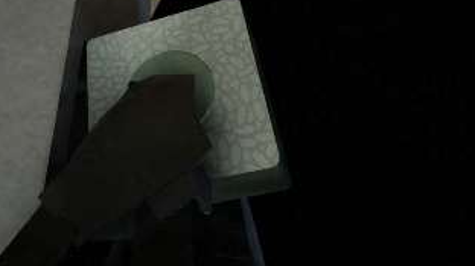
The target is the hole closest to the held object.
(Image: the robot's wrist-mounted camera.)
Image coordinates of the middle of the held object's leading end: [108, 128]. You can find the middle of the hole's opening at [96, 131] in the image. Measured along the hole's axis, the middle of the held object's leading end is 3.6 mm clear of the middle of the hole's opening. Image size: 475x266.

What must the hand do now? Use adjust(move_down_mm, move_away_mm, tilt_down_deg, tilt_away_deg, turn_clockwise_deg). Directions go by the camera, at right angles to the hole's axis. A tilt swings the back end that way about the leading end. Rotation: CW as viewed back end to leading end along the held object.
adjust(0.3, 0.6, 5, -1, 7)
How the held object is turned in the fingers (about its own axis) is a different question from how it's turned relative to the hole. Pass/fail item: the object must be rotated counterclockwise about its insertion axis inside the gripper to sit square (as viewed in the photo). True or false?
False
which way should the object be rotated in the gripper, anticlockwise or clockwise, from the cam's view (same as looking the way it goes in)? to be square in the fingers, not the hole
clockwise
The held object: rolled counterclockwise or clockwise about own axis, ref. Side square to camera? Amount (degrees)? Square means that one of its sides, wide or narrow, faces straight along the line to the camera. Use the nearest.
Clockwise, 22.7 deg
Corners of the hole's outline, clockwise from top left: [83, 38], [120, 84], [109, 229], [60, 199]
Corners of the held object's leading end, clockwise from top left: [85, 40], [122, 75], [132, 218], [89, 203]
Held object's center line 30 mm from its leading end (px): [233, 98]
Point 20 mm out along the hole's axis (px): [176, 120]
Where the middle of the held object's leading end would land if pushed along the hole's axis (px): [94, 130]
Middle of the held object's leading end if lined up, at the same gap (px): [109, 129]
